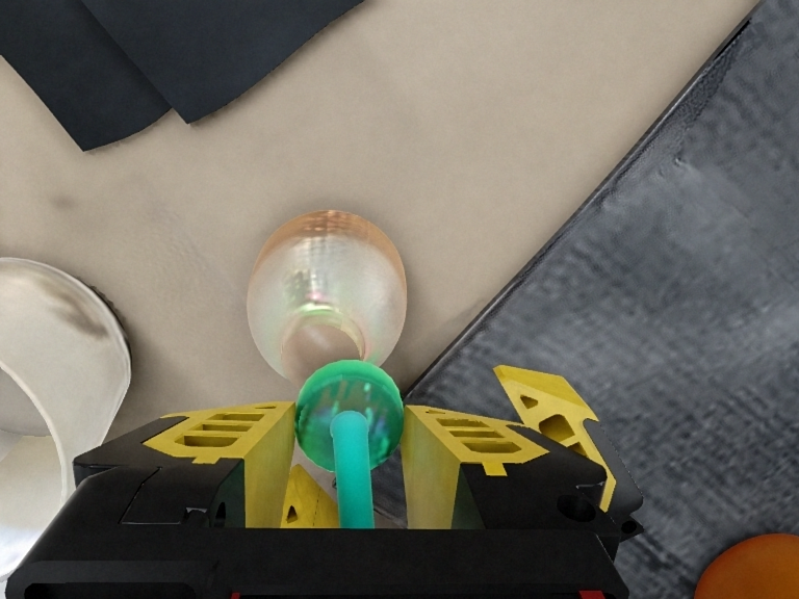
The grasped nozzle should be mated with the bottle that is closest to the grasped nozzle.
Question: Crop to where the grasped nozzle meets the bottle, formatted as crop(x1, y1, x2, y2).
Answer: crop(120, 179, 540, 599)
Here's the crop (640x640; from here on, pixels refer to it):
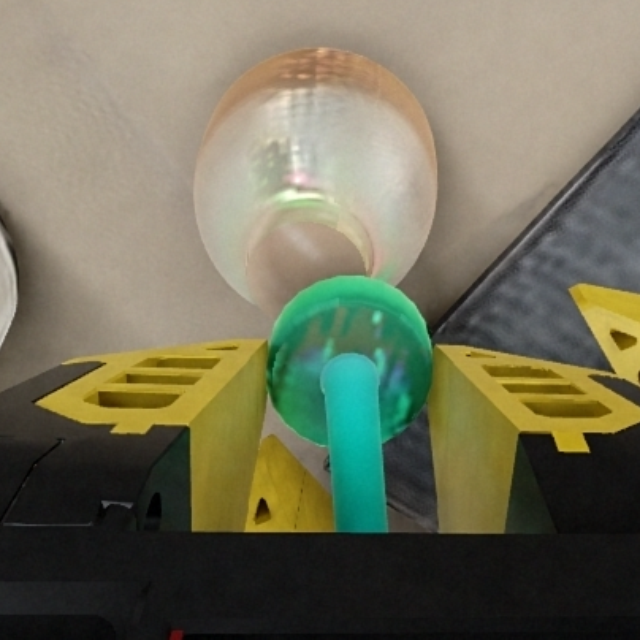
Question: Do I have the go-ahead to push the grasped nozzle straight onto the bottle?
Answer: No. Tilt the grasped nozzle's back end 5 degrees away from the viewer, pivoting on its leading end. Move the grasped nozzle 9.2 mm to the left and 11.6 mm toward the viewer. Then slide it straight on.
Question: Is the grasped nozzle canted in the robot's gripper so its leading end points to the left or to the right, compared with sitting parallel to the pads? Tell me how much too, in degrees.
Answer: 0 degrees
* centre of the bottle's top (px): x=307, y=276
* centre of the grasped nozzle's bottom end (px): x=350, y=349
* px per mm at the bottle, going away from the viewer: 4.4
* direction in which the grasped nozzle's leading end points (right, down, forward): [-0.09, -0.23, 0.97]
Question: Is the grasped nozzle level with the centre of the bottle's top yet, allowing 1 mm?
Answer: no
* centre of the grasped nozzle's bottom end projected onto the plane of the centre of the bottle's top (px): x=350, y=327
